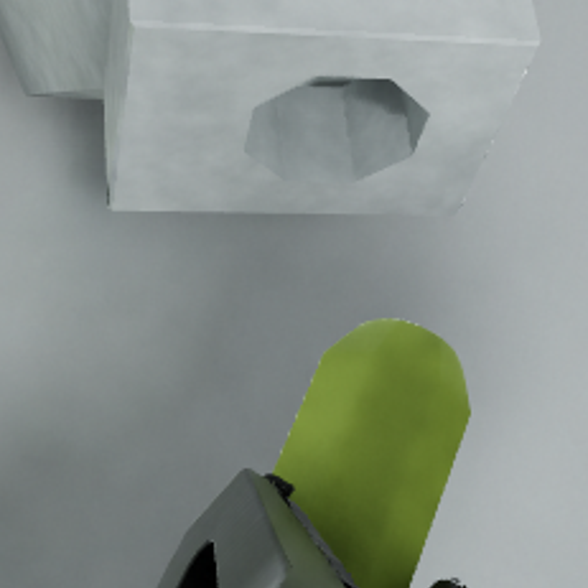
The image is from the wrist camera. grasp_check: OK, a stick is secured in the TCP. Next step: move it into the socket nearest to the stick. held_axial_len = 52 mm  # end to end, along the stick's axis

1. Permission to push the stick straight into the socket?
Not yet. Tilt the stick's rear end 26° to the right and 5° away from the viewer, pivoting on its leading end. Move the stick 5.3 mm to the left. Then slide it straight in.

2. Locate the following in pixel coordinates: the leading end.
(409, 347)

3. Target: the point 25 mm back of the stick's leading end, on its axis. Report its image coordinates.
(337, 531)

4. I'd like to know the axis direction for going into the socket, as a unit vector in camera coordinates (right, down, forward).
[-0.13, -0.86, 0.50]

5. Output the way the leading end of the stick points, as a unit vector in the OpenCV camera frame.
[0.32, -0.79, 0.52]

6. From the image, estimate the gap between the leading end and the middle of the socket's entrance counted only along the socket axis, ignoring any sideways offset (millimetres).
32.1 mm

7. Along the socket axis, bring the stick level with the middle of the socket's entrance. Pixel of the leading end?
(376, 132)
